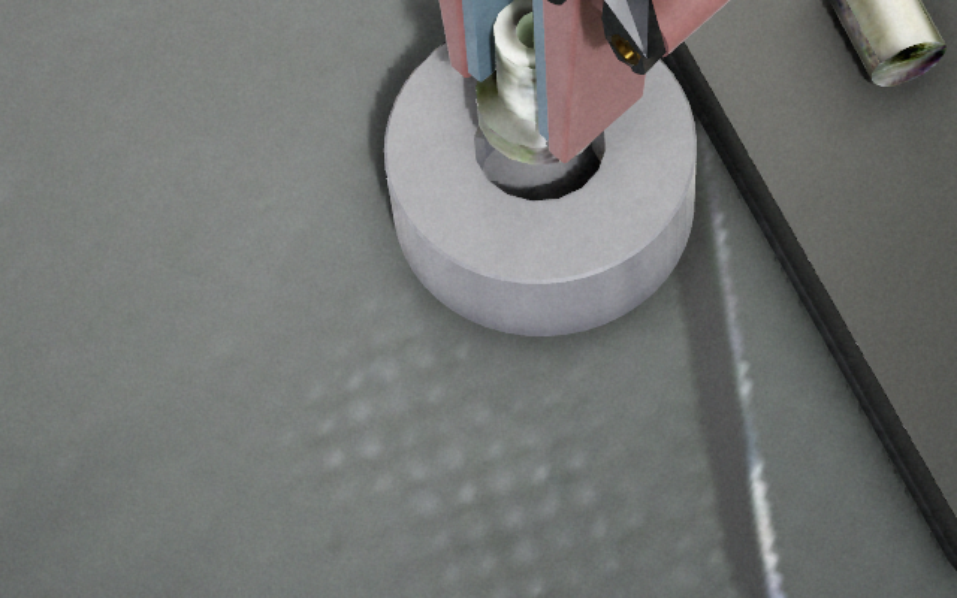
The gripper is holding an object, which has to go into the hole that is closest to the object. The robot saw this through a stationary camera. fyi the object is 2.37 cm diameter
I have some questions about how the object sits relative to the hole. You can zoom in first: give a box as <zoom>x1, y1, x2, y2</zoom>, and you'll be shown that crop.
<zoom>370, 10, 660, 300</zoom>
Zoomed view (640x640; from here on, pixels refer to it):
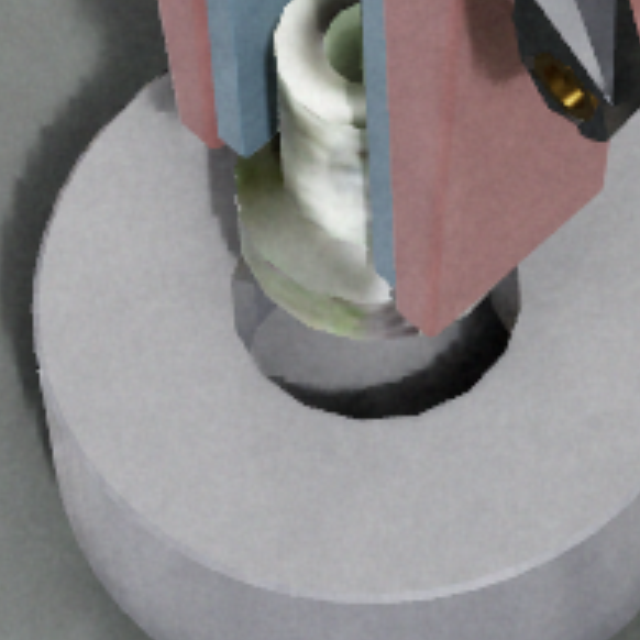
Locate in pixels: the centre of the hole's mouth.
[376, 292]
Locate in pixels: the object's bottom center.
[378, 218]
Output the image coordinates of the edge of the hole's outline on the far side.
[368, 166]
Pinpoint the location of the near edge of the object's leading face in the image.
[386, 341]
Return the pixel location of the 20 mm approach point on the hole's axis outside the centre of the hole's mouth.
[368, 171]
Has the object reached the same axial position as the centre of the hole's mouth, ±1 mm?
No
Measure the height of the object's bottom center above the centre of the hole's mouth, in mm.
8.9
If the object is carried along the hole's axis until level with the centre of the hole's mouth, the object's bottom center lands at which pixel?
[381, 270]
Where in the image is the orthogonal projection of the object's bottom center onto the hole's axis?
[372, 239]
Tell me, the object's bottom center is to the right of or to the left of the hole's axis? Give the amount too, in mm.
0.6 mm right
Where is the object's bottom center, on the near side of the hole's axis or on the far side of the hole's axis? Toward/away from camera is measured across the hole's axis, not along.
Far side
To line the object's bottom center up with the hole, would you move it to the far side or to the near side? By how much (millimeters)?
2.1 mm to the near side
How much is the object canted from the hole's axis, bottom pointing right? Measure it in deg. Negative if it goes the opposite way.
-0.5
